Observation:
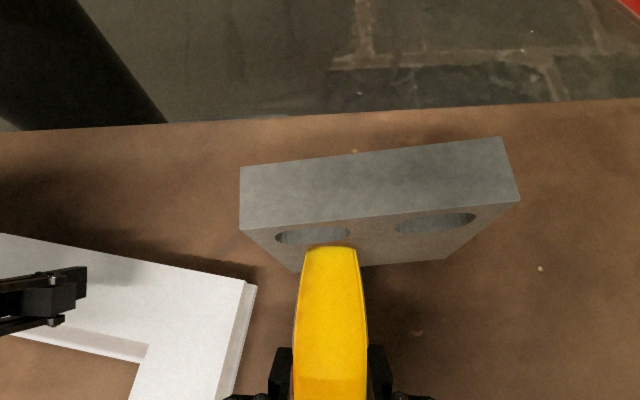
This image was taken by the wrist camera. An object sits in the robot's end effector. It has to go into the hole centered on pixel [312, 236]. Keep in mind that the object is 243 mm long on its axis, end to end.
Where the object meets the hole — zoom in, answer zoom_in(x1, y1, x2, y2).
zoom_in(230, 170, 460, 400)
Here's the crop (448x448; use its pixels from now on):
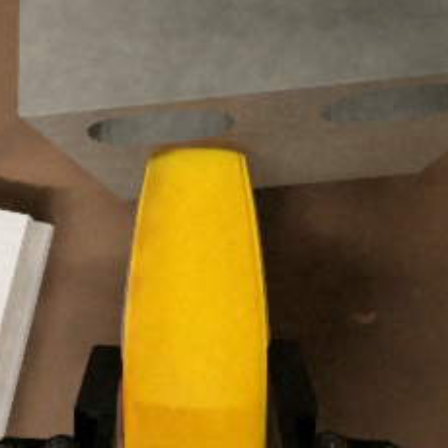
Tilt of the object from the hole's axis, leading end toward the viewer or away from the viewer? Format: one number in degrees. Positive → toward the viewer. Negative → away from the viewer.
-6
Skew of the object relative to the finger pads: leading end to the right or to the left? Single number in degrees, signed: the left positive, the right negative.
1
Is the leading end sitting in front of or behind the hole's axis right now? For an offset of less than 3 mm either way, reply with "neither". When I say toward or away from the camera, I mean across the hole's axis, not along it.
behind
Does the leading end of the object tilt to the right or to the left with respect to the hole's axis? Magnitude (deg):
5° right
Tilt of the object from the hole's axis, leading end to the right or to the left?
right
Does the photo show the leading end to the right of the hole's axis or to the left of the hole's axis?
right
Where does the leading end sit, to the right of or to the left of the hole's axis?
right
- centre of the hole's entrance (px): (161, 129)
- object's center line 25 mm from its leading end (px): (196, 253)
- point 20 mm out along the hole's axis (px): (167, 221)
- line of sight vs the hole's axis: 75°
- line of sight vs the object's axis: 71°
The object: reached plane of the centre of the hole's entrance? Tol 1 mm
yes
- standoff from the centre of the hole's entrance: 1.0 mm
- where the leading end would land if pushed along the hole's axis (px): (196, 146)
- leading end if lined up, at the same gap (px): (161, 133)
